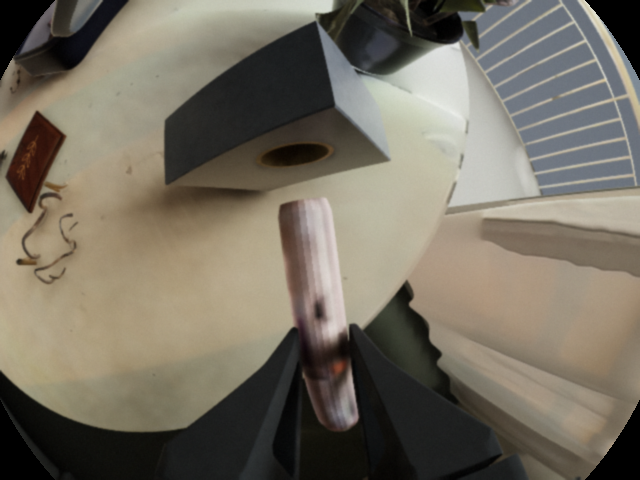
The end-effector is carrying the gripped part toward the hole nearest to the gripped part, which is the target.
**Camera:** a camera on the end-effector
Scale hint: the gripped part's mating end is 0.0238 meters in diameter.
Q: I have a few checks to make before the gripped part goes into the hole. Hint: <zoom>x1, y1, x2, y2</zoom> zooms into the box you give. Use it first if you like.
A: <zoom>80, 0, 450, 370</zoom>
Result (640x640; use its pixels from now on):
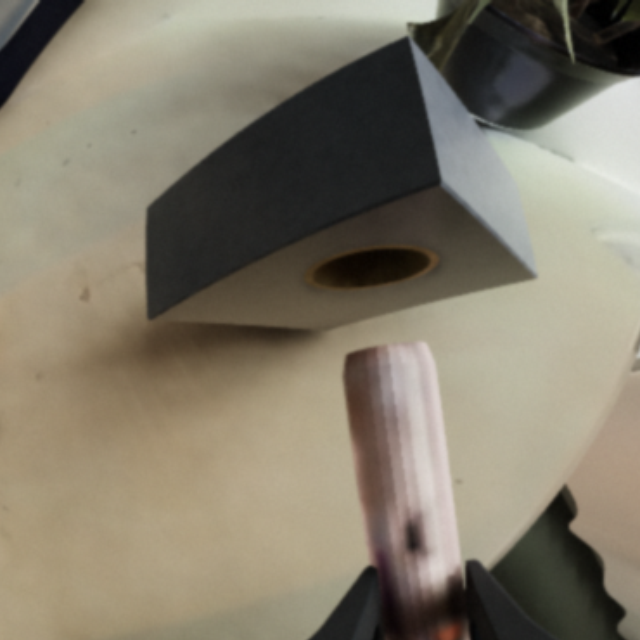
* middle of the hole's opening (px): [371, 270]
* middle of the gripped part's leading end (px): [385, 349]
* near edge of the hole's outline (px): [368, 250]
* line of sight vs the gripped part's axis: 82.6 degrees
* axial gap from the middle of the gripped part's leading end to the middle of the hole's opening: 17 mm
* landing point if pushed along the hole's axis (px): [376, 285]
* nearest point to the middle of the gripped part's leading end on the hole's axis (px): [382, 343]
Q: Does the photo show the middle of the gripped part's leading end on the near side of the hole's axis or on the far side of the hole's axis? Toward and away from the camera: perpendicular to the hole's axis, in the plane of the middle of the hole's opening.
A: far side
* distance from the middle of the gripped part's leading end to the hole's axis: 13 mm
